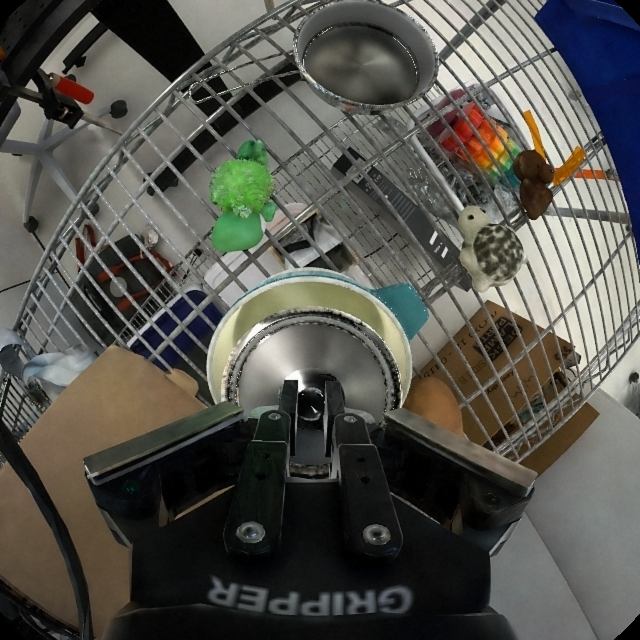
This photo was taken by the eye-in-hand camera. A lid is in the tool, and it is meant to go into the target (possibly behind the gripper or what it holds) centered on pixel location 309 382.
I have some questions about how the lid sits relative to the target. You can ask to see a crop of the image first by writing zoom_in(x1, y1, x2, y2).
zoom_in(190, 200, 570, 580)
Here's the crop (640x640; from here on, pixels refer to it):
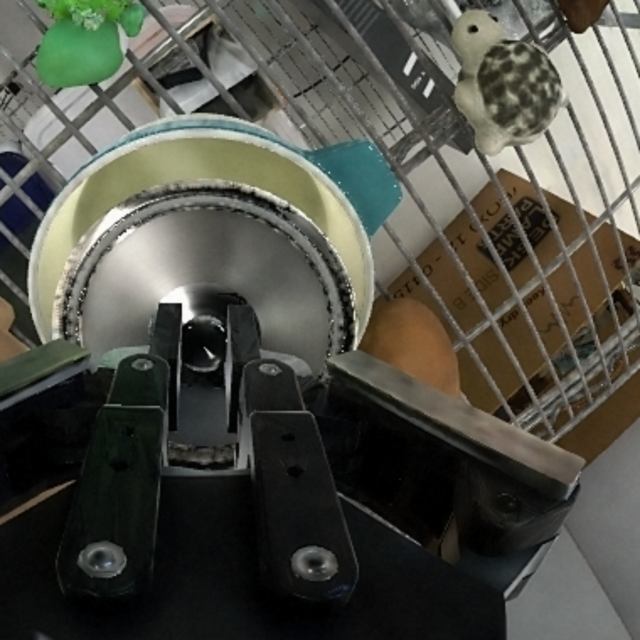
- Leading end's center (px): [204, 334]
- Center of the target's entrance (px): [201, 308]
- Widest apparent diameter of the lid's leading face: 262 px
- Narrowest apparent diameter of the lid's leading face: 250 px
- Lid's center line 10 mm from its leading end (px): [204, 342]
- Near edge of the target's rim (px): [196, 136]
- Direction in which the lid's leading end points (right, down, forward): [-0.01, 0.00, 1.00]
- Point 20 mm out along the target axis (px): [202, 340]
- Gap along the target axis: 16.2 mm
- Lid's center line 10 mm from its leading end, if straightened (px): [205, 352]
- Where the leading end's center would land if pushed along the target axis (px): [203, 308]
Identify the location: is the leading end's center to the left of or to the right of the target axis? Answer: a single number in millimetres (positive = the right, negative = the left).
0.7
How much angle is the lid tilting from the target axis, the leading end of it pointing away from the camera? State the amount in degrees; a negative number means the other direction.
19
